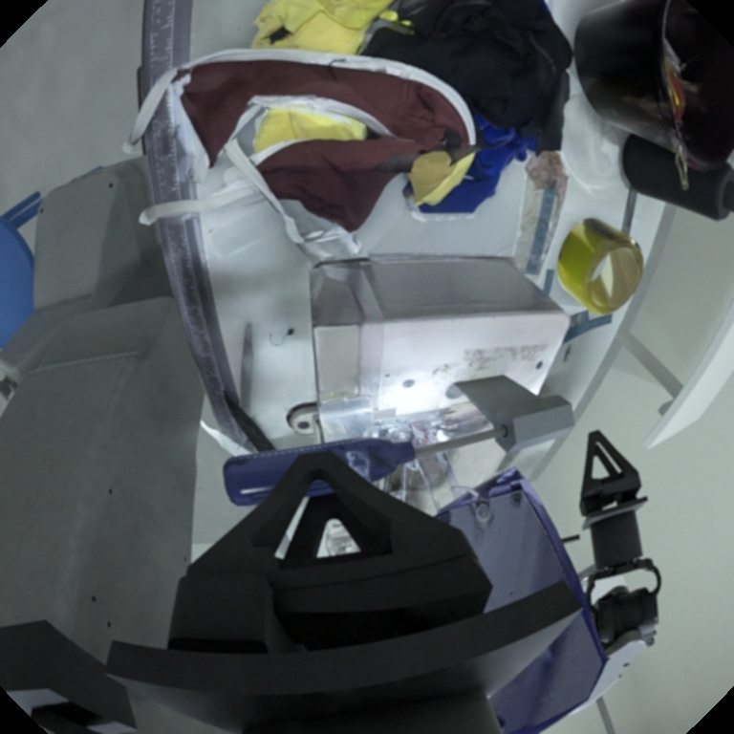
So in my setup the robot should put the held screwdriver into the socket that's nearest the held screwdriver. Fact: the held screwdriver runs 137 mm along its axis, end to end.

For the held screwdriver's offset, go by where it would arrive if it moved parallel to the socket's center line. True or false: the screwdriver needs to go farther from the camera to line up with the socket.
True
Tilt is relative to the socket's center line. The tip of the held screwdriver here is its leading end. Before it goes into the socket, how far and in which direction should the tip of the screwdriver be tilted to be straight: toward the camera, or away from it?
2° toward the camera
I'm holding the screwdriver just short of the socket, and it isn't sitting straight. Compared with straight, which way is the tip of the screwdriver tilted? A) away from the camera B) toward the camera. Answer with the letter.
A
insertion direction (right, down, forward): [0.98, -0.12, 0.18]
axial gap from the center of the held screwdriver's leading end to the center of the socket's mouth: 0.0014 m
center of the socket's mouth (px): (503, 430)
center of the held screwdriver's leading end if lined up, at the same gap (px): (501, 431)
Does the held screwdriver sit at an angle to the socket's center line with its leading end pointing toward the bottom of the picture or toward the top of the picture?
up
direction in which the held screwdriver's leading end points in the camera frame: [0.96, -0.14, 0.23]
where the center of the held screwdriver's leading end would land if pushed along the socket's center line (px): (505, 430)
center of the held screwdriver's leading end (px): (503, 430)
